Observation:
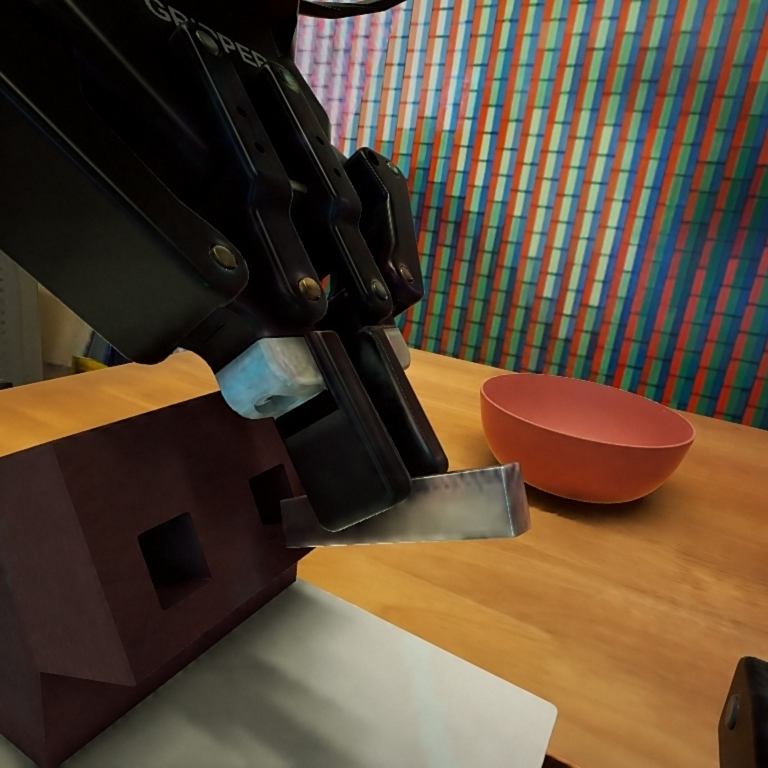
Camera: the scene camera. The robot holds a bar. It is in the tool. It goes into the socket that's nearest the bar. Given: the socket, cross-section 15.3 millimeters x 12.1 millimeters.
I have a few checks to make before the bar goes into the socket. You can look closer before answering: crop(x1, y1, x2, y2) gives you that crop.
crop(190, 340, 480, 630)
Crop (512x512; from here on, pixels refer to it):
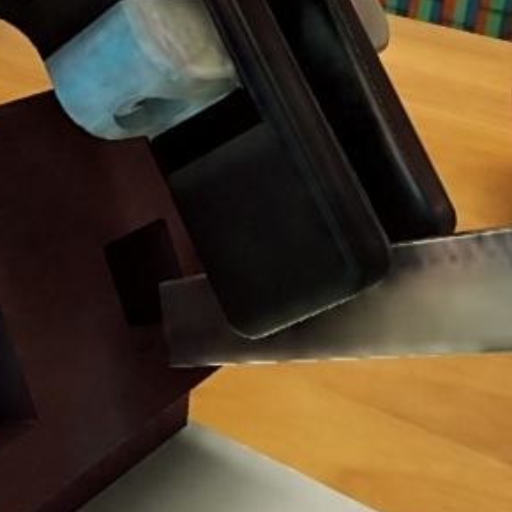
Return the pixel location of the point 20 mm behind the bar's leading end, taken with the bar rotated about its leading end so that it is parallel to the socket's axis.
(299, 307)
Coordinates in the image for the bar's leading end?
(184, 319)
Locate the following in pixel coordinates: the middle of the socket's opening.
(151, 283)
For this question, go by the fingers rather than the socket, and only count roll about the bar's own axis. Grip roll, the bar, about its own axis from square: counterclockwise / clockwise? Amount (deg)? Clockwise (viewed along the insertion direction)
7.8° clockwise
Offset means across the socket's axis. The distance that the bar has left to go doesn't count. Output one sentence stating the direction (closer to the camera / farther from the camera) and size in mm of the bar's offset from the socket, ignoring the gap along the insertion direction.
The bar is 4.3 mm farther from the camera.
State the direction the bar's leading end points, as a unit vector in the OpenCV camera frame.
[-0.81, 0.21, 0.55]
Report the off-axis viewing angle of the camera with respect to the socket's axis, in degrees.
44.0
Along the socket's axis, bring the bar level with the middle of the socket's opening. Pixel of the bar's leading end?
(177, 320)
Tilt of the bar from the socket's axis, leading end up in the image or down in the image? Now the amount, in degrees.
0.1° up
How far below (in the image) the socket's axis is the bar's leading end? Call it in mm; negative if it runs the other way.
5.2
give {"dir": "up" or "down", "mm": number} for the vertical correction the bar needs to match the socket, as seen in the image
{"dir": "up", "mm": 5.2}
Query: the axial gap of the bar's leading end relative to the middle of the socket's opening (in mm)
1.4
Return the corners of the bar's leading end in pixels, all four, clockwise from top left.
(155, 283), (201, 273), (212, 354), (166, 369)
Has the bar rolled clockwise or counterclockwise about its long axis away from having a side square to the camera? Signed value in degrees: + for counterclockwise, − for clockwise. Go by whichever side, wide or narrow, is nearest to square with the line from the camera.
6.6
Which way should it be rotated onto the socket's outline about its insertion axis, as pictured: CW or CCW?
CCW
